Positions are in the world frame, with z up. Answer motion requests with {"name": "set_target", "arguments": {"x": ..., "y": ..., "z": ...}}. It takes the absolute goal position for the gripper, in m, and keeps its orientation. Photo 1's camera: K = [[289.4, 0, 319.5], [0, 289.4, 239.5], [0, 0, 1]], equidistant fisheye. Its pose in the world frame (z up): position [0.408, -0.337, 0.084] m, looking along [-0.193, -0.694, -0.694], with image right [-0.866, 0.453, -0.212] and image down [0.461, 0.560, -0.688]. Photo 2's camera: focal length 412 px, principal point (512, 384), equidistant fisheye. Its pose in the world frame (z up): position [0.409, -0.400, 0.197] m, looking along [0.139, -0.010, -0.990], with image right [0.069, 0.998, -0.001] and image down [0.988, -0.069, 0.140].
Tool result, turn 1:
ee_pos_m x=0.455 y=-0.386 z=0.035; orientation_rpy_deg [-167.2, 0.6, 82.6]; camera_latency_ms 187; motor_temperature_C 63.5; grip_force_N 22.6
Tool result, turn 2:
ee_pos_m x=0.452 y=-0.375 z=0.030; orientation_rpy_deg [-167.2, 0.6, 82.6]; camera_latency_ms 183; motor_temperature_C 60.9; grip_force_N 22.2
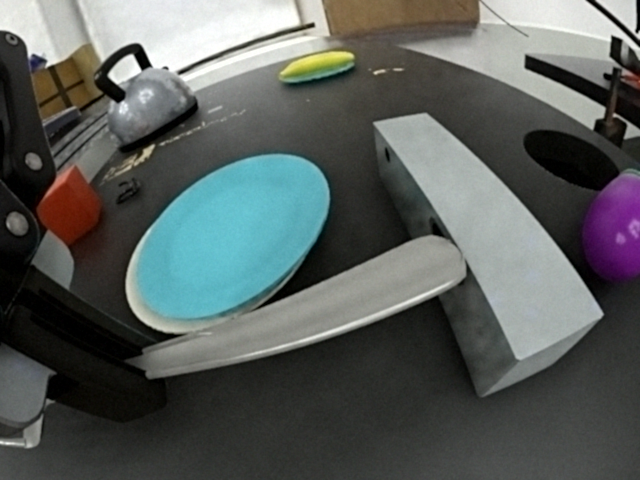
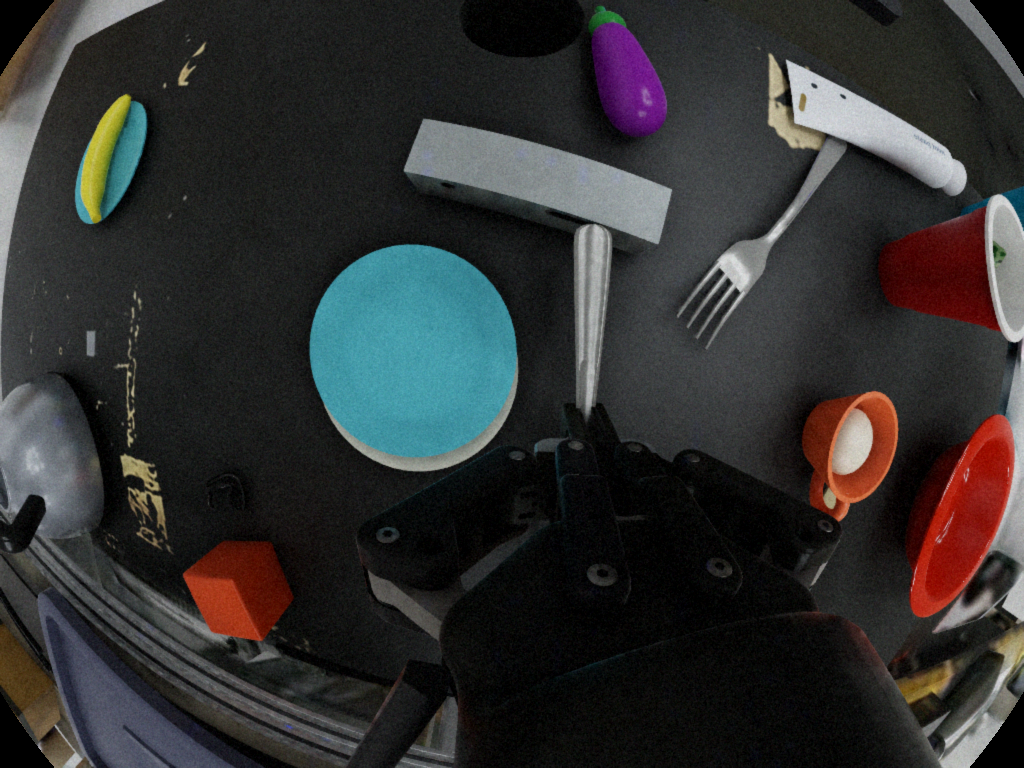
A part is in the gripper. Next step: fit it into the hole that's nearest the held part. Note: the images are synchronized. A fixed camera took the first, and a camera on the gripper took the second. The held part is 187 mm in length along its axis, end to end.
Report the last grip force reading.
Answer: 22.2 N
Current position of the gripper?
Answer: x=0.452 y=-0.375 z=0.030
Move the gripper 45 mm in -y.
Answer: {"name": "set_target", "arguments": {"x": 0.452, "y": -0.420, "z": 0.030}}
